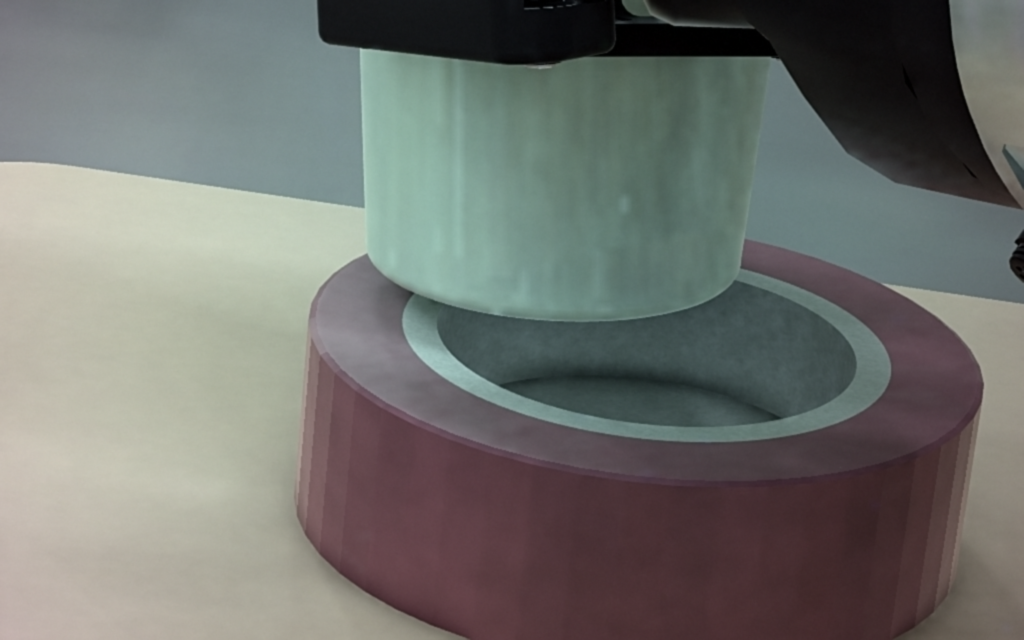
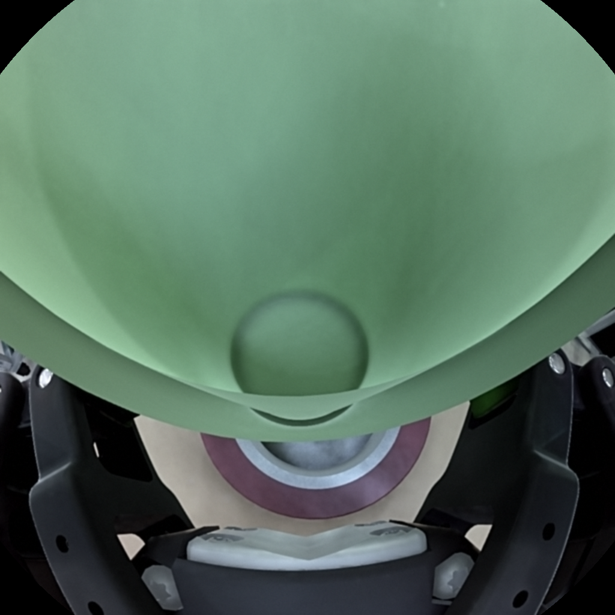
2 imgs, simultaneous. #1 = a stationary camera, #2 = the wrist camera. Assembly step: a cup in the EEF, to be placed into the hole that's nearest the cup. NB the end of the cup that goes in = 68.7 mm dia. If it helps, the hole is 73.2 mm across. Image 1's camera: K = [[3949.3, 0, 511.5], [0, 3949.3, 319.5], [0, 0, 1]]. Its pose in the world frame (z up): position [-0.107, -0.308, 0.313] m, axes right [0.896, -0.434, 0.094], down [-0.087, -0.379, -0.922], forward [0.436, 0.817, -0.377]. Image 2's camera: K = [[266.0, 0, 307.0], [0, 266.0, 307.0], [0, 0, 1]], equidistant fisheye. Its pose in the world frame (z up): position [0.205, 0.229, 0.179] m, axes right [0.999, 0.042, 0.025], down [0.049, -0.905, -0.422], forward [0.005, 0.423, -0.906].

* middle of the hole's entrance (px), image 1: [646, 340]
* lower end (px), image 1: [552, 264]
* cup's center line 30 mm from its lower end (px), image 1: [562, 100]
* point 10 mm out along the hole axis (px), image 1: [653, 286]
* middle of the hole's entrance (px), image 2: [317, 400]
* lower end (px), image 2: [299, 354]
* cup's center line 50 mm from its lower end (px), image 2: [297, 298]
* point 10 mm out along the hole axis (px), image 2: [318, 398]
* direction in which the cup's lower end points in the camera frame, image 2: [-0.02, 0.49, 0.87]
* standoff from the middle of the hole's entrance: 6.9 mm
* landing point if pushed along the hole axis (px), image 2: [299, 358]
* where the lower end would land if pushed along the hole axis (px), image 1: [548, 301]
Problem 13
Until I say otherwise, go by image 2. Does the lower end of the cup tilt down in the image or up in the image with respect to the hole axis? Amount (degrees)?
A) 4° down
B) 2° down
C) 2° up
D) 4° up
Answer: A
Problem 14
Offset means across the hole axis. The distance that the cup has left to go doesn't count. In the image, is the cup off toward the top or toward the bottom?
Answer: Top
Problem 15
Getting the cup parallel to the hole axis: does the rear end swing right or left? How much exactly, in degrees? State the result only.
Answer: right, 1°
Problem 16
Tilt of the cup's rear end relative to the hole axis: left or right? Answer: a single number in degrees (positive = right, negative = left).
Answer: -1
